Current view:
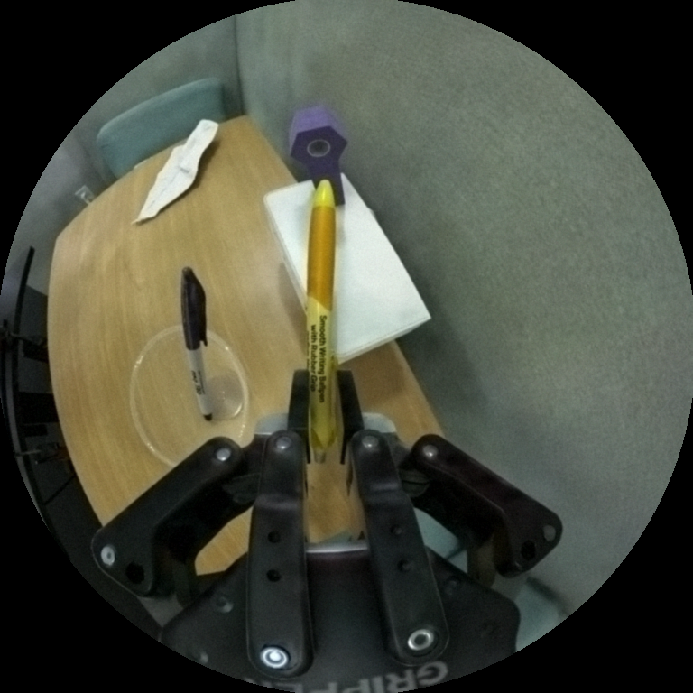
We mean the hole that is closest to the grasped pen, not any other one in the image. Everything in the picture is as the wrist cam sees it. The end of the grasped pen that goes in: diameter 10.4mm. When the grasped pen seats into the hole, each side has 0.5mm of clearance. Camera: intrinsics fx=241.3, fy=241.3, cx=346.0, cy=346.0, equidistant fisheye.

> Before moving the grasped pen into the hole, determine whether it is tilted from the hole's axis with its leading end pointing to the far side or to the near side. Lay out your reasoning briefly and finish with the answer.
If it were straight, the grasped pen would be seen about 42° from end-on
It's seen about 59° from end-on
Its tail end leans 59 - 42 = 17° to the far side, so its leading end points to the near side
Final answer: Near side

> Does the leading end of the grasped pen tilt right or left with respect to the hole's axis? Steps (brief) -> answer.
Leading end at [325, 181]
50 mm back along its center line: [321, 281]
If it were straight, that would be at [340, 269]
The difference has a component of 22.6 px left
At about 2.46 px/mm, that's 22.6 / 2.46 = 9.2 mm
Its tail end leans asin(9.2 / 50) = 11° that way, so its leading end points right
Final answer: Right

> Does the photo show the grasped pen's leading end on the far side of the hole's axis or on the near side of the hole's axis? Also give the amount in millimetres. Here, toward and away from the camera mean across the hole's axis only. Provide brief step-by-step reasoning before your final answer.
Leading end at [325, 181], hole at [318, 148]
Gap along the axis ≈ 31.6 mm
Pushed straight in, it lands at [318, 147]
Its miss has a component of 0.5 px to the near side
Scale that way ≈ 1.35 px/mm
Offset = 0.5 / 1.35 = 0.4 mm
Final answer: 0.4 mm to the near side
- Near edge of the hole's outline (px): [317, 140]
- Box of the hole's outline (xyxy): [308, 140, 328, 155]
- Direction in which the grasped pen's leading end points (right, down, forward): [0.02, -0.99, -0.14]
